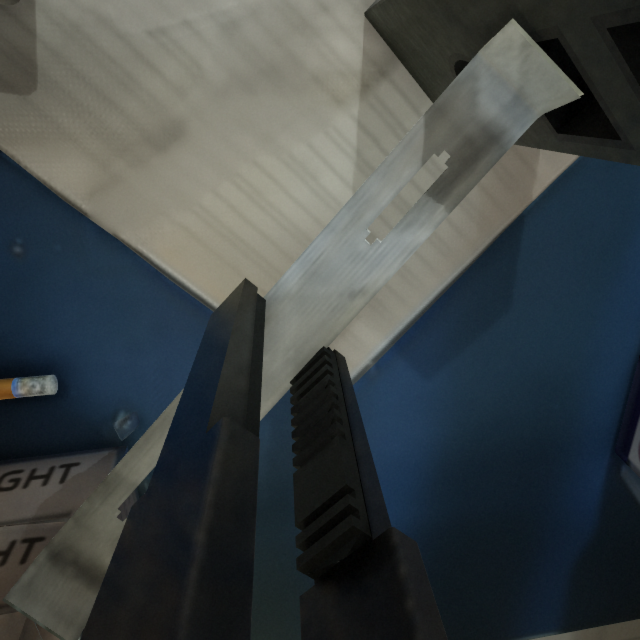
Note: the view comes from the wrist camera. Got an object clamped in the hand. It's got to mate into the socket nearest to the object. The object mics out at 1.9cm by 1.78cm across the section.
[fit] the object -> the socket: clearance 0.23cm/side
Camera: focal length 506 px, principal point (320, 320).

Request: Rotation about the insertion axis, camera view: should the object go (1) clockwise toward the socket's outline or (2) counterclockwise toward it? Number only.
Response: 1
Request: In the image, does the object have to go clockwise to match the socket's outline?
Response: Yes.
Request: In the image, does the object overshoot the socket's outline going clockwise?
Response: No.
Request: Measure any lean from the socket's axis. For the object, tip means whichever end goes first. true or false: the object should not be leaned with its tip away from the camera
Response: true
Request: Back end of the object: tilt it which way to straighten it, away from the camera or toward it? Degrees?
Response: Away from the camera, 4°
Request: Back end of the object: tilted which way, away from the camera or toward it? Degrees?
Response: Toward the camera, 4°
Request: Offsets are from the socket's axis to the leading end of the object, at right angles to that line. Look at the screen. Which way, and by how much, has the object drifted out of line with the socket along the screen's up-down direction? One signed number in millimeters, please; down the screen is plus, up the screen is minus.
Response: -7.2 mm
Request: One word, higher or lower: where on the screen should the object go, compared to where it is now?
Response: lower
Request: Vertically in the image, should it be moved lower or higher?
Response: Lower
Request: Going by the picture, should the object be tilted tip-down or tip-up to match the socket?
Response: tip-down
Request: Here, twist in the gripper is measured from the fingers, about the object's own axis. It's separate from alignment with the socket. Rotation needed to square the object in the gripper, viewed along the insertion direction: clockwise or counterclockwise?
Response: Clockwise
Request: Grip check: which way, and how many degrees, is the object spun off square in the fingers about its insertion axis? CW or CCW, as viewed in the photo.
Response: CCW 13°
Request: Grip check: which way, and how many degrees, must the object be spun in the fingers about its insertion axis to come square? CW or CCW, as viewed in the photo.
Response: CW 13°
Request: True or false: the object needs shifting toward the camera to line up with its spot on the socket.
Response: False
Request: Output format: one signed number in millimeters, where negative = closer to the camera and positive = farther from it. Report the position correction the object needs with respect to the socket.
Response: 1.8
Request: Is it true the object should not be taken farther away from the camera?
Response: No
